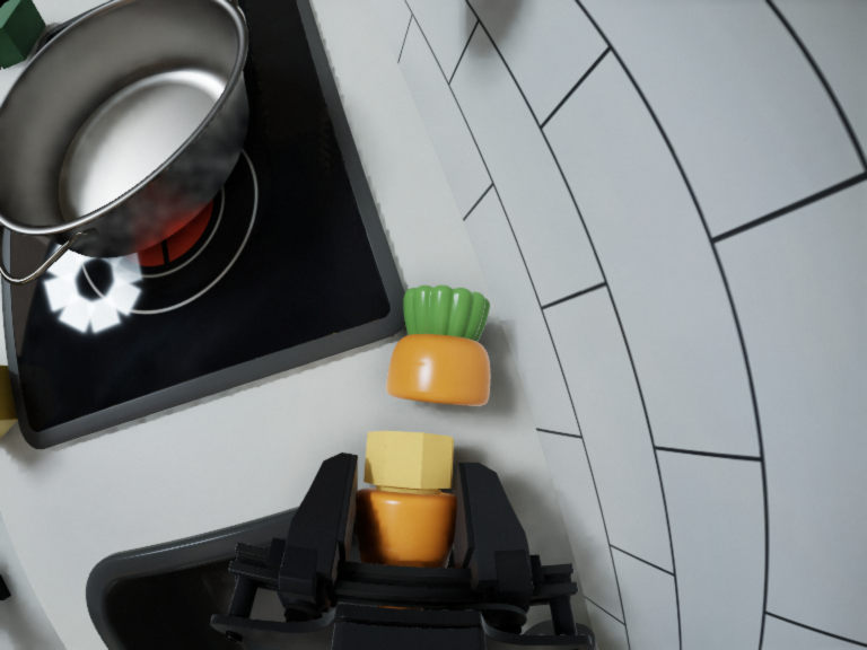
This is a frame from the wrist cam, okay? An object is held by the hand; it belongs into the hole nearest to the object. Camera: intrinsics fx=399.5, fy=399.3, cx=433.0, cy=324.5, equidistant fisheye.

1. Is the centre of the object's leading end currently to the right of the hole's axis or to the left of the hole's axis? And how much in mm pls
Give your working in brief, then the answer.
Leading end at (411, 436), hole at (436, 401)
Gap along the axis ≈ 13.2 mm
Pushed straight in, it lands at (415, 399)
Its miss has a component of 21.1 px left
Scale that way ≈ 2.83 px/mm
Offset = 21.1 / 2.83 = 7.5 mm
Final answer: 7.5 mm left
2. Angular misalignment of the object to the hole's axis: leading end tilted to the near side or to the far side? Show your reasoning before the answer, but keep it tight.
Leading end at (411, 436)
30 mm back along its center line: (406, 519)
If it were straight, that would be at (403, 515)
The difference has a component of 5.5 px to the near side
At about 0.88 px/mm, that's 5.5 / 0.88 = 6.2 mm
Its tail end leans asin(6.2 / 30) = 12° that way, so its leading end points to the far side
Final answer: Far side
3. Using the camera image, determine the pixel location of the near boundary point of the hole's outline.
(437, 402)
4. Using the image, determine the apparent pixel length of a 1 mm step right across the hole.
2.8
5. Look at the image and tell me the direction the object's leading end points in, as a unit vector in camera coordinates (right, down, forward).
[0.05, -0.93, 0.36]
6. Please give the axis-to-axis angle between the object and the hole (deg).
12
